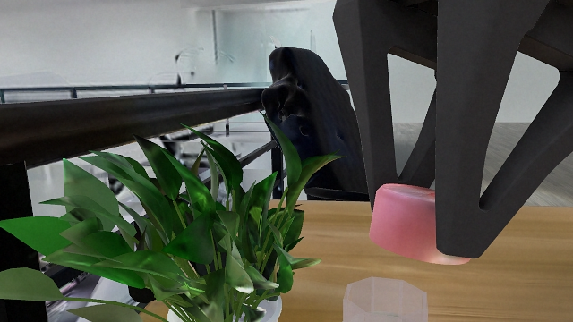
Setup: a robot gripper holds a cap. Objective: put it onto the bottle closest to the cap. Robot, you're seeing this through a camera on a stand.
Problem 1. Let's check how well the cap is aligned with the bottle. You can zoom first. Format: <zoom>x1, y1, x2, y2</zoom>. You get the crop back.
<zoom>300, 72, 550, 322</zoom>
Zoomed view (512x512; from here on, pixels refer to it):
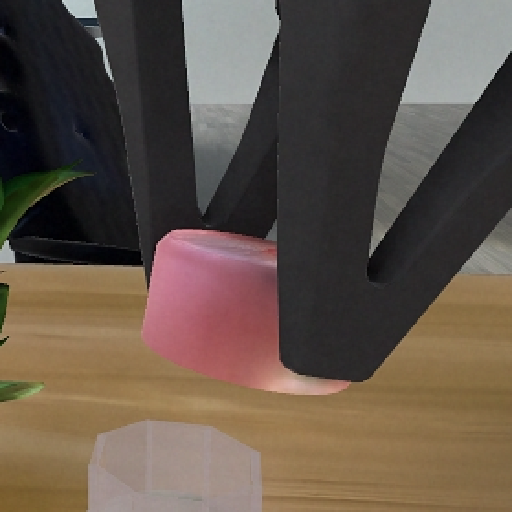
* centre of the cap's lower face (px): (242, 354)
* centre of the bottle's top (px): (174, 458)
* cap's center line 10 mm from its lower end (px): (254, 294)
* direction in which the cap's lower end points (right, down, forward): [-0.15, 0.98, 0.13]
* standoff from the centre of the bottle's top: 14.2 mm
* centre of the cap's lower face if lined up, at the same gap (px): (176, 372)
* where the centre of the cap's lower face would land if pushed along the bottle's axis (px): (238, 437)
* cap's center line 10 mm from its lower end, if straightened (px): (244, 294)

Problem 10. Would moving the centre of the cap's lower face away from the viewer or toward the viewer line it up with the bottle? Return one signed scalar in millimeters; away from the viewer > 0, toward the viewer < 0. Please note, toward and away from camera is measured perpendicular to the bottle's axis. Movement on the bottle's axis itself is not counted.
-9.6

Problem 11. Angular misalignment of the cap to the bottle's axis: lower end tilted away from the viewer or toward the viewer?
toward

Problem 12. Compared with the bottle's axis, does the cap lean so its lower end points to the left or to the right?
left

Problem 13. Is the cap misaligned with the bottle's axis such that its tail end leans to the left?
no

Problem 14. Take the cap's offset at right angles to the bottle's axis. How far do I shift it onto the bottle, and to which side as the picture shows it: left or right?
9.7 mm to the left
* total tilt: 10°
